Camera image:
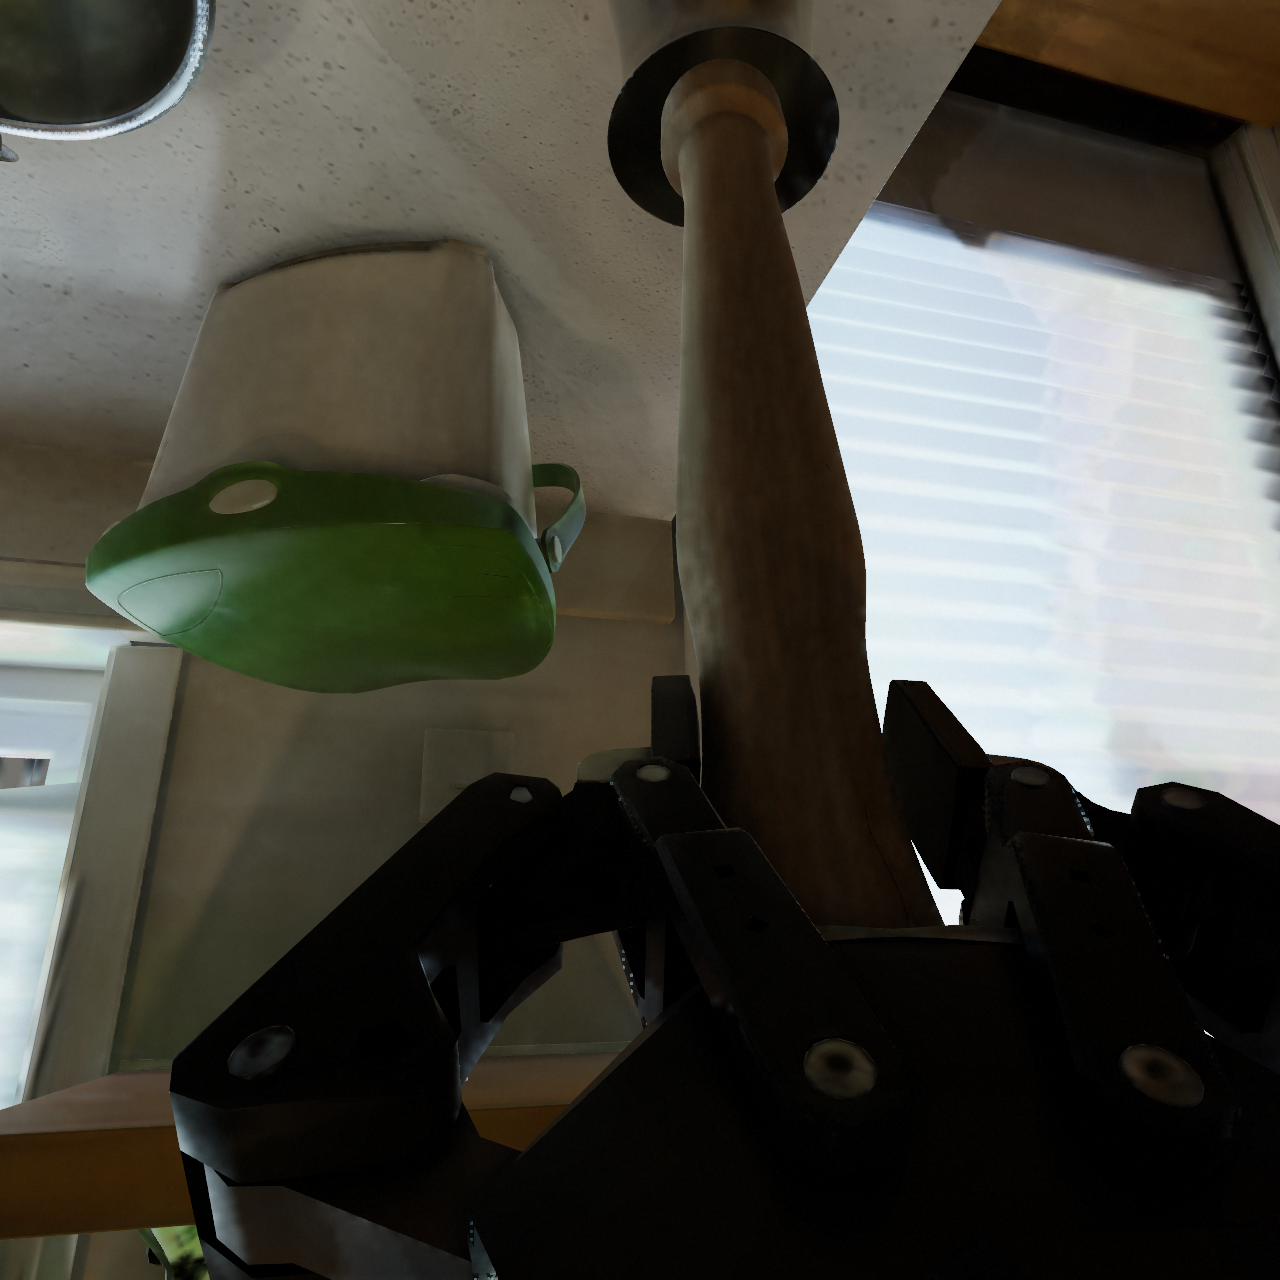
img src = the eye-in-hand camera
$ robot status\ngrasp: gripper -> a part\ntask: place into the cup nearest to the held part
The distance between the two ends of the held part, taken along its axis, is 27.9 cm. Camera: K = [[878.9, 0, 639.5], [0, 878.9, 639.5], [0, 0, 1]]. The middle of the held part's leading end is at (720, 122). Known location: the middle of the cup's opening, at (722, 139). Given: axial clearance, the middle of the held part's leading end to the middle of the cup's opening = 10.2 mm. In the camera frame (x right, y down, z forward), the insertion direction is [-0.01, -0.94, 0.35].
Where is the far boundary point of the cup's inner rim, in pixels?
(728, 227)

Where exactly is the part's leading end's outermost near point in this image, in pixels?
(715, 56)

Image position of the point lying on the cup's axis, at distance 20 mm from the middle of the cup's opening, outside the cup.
(725, 182)

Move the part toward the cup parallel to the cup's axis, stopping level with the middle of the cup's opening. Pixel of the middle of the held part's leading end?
(719, 99)

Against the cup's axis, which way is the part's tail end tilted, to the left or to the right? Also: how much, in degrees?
right, 1°

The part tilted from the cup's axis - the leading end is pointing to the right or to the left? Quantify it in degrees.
left, 1°

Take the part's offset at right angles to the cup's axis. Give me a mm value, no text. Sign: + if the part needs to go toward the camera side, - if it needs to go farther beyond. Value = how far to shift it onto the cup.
-15

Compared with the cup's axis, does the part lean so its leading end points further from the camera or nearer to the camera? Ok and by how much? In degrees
further, 14°

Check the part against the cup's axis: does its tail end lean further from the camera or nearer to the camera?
nearer
